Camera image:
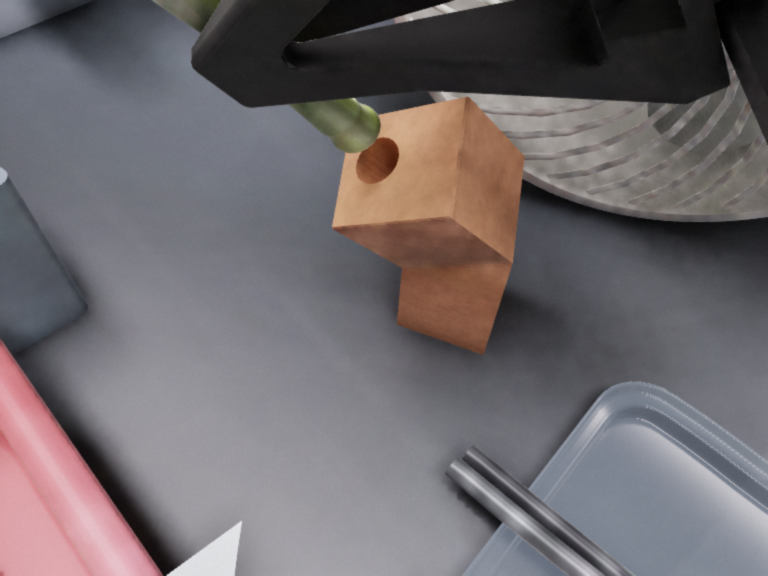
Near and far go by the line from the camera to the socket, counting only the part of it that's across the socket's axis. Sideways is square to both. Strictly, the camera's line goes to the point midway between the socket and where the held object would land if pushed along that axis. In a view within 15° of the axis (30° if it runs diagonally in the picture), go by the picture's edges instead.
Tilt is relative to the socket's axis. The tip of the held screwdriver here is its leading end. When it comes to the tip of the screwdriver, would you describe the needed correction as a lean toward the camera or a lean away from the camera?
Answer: Toward
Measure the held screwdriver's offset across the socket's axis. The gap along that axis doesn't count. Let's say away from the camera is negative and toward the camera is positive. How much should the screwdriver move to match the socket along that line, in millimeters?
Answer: -3.2 mm
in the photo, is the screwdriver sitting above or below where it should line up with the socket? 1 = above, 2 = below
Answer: 1
